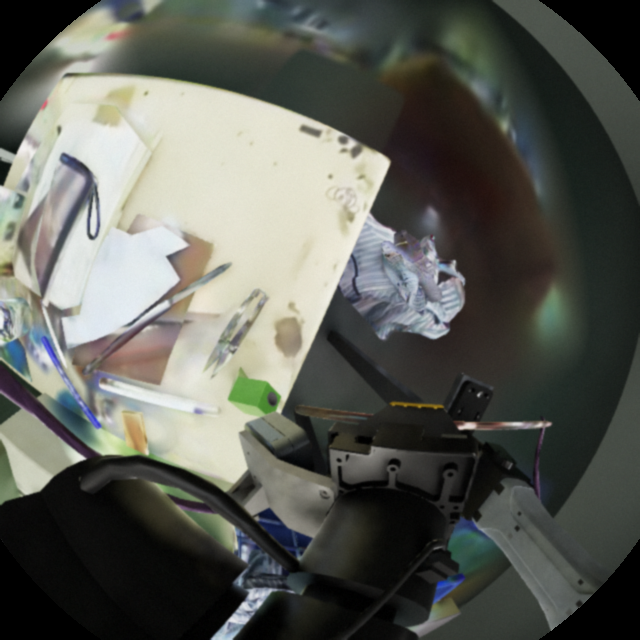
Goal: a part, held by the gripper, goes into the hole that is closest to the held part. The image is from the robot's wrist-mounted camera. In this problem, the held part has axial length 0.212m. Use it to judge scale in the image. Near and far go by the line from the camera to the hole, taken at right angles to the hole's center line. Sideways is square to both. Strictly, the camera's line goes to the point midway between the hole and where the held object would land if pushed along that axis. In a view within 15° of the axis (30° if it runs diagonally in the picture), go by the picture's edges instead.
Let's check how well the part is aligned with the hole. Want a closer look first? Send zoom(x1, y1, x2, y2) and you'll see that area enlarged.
zoom(250, 360, 360, 470)
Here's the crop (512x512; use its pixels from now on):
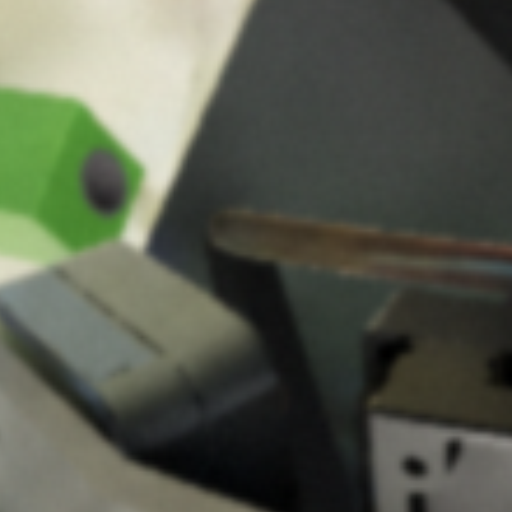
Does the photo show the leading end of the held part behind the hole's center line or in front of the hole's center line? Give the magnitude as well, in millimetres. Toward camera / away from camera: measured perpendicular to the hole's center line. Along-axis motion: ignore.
in front, 1.9 mm
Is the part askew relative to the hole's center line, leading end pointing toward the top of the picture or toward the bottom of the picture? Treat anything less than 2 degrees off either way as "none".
none
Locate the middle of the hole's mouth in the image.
(104, 183)
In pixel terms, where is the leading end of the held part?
(219, 229)
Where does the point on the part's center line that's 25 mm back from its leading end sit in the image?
(339, 249)
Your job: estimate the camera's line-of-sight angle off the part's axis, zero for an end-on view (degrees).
62 degrees
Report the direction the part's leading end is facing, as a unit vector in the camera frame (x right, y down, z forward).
[-0.91, 0.00, 0.42]
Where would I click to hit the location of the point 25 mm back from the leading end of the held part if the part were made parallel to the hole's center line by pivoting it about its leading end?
(340, 248)
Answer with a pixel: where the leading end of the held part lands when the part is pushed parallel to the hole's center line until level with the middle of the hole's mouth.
(95, 207)
